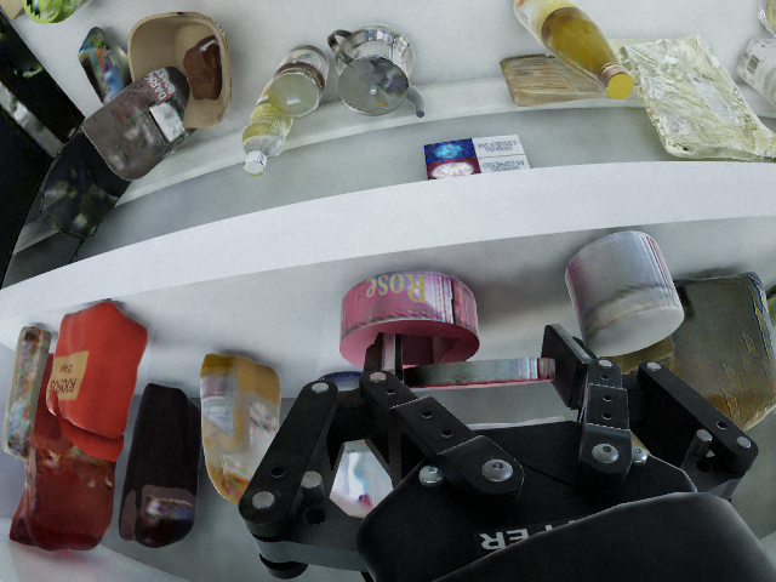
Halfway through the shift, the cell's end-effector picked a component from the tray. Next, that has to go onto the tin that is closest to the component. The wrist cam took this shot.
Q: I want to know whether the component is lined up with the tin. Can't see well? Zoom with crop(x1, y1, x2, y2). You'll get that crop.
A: crop(270, 110, 710, 550)
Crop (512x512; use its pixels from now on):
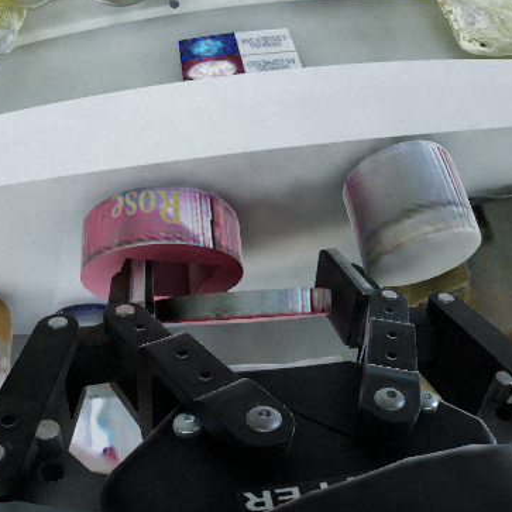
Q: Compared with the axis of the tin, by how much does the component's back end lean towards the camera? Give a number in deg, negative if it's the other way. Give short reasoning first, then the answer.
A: Leading end at (242, 298)
10 mm back along its center line: (243, 325)
If it were straight, that would be at (245, 324)
The difference has a component of 2.0 px farther from the camera
At about 0.77 px/mm, that's 2.0 / 0.77 = 2.6 mm
Its back end leans asin(2.6 / 10) = 15° that way, so its leading end points closer to the camera
=> -15
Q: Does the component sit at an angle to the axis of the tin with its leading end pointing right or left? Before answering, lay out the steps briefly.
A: Leading end at (242, 298)
10 mm back along its center line: (243, 325)
If it were straight, that would be at (245, 324)
The difference has a component of 1.0 px left
At about 2.72 px/mm, that's 1.0 / 2.72 = 0.4 mm
Its back end leans asin(0.4 / 10) = 2° that way, so its leading end points right
=> Right
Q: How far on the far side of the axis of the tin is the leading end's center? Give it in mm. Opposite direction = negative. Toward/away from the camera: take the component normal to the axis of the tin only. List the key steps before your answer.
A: Leading end at (242, 298), tin at (162, 280)
Gap along the axis ≈ 13.4 mm
Pushed straight on, it lands at (238, 265)
Its miss has a component of 8.2 px closer to the camera
Scale that way ≈ 0.99 px/mm
Offset = 8.2 / 0.99 = 8.3 mm
=> -8.3
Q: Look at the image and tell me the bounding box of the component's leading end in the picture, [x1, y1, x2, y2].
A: [153, 288, 330, 305]
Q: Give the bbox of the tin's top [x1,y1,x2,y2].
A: [79, 243, 244, 306]
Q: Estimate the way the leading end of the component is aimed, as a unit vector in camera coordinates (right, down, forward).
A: [-0.01, -0.96, 0.28]
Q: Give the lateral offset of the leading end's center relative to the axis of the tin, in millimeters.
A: 31.5 mm
